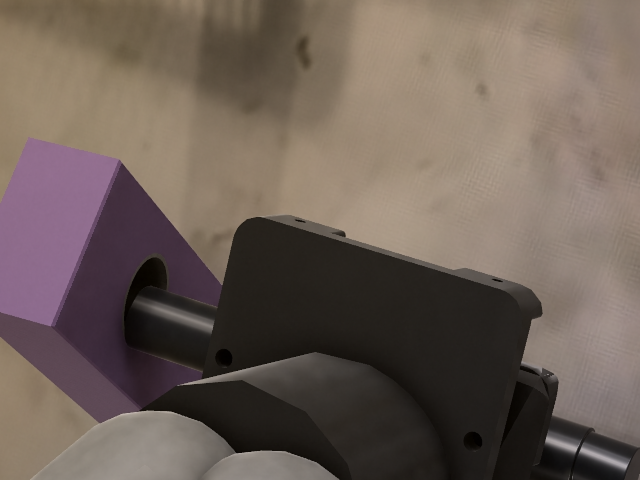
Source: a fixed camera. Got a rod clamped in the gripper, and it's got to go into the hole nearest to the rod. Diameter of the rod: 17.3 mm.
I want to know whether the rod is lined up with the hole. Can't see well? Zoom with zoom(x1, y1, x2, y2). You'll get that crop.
zoom(50, 170, 260, 380)
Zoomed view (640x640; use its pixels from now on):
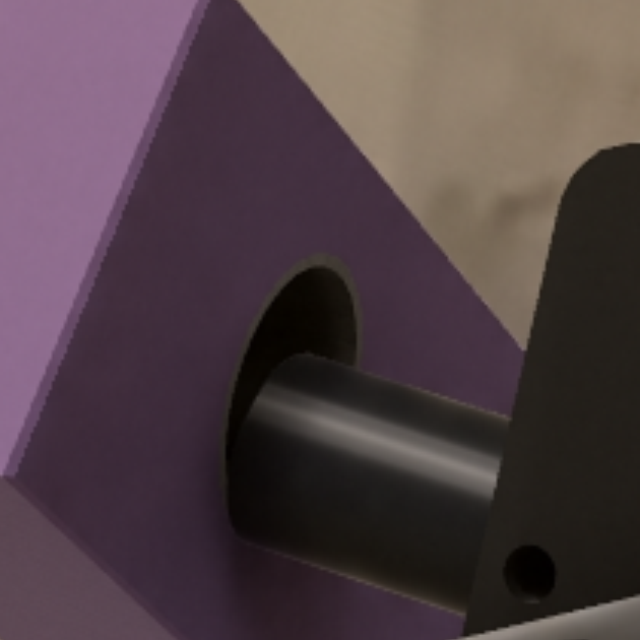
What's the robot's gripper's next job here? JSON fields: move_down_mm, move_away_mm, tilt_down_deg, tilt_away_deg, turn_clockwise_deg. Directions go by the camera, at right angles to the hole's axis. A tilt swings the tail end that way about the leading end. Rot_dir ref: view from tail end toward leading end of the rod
{"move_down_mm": -4.6, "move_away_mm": 1.7, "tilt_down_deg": -3, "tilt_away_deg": 1, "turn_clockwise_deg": 0}
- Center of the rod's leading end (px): (278, 448)
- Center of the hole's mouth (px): (292, 396)
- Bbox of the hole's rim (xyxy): [226, 265, 356, 527]
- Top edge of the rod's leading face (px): (309, 352)
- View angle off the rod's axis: 64°
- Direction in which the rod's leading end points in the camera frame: [-0.89, -0.27, 0.37]
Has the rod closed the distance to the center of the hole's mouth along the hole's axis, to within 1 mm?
Yes
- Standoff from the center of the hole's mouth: 1 mm
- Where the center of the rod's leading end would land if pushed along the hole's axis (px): (269, 446)
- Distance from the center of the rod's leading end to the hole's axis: 5 mm
